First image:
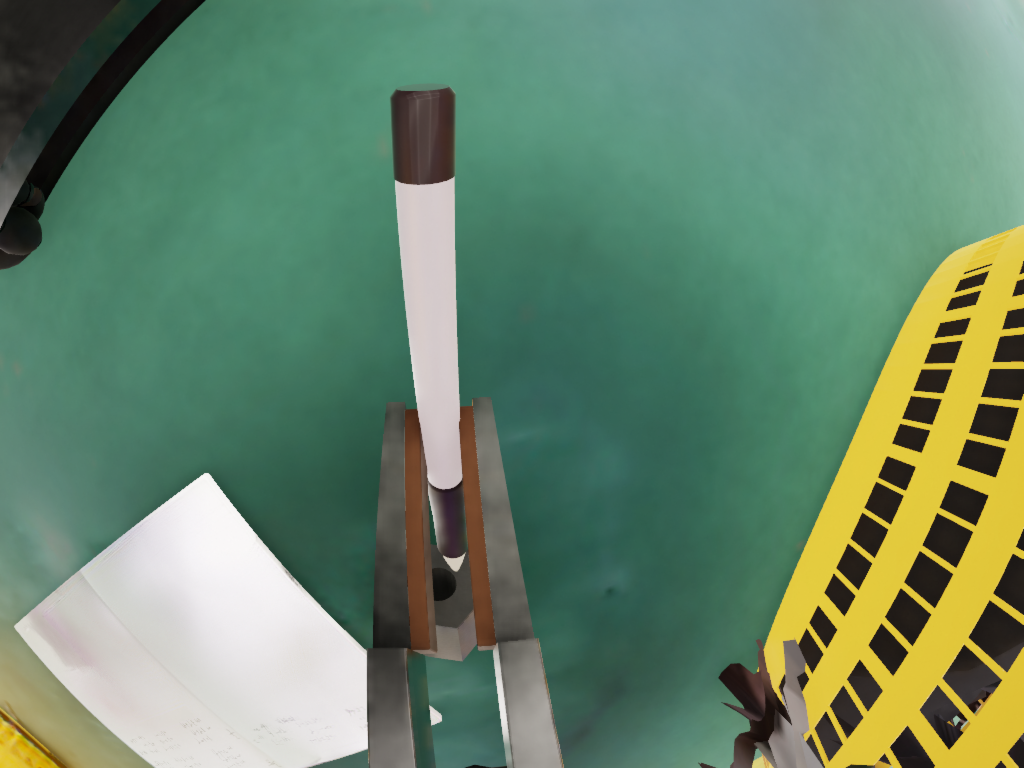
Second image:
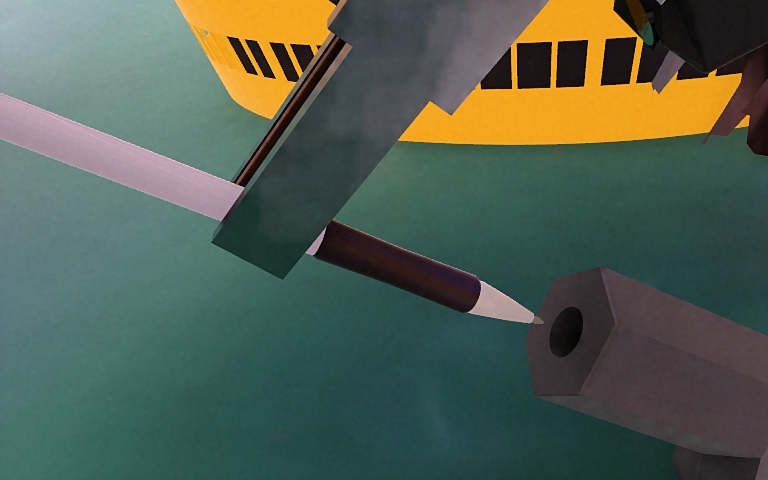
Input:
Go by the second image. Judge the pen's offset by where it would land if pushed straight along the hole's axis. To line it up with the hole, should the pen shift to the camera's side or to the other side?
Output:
the camera's side
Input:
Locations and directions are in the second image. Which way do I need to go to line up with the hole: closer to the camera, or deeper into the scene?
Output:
Closer to the camera.
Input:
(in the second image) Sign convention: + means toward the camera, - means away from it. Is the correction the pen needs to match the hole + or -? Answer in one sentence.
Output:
The correction is +.
